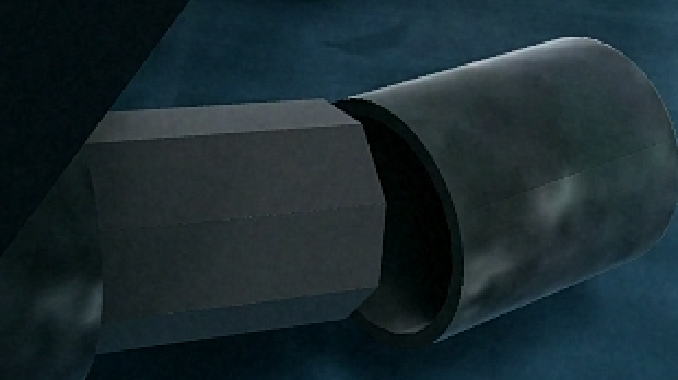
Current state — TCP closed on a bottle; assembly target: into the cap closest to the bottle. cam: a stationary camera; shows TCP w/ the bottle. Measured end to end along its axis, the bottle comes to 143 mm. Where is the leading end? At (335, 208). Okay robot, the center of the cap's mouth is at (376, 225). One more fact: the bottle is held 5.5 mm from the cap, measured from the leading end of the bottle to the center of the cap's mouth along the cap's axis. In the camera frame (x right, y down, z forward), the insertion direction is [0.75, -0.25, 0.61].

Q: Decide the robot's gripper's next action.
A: Swing the bottle's tail end 11 deg down in the image and 7 deg closer to the camera, pivoting on its leading end. Shift the bottle 3.0 mm down in the image and 1.9 mm farther from the camera. Then slide it straight in.

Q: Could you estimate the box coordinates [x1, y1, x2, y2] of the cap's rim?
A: [308, 114, 451, 333]

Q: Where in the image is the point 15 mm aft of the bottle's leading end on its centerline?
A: (196, 222)

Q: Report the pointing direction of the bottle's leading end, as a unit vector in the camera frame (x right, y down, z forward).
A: [0.86, -0.08, 0.50]

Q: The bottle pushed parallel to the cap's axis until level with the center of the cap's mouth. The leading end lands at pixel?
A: (377, 194)

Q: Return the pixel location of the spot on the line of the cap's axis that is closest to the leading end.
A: (334, 239)

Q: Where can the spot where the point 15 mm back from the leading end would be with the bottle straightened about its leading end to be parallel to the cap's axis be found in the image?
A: (211, 249)
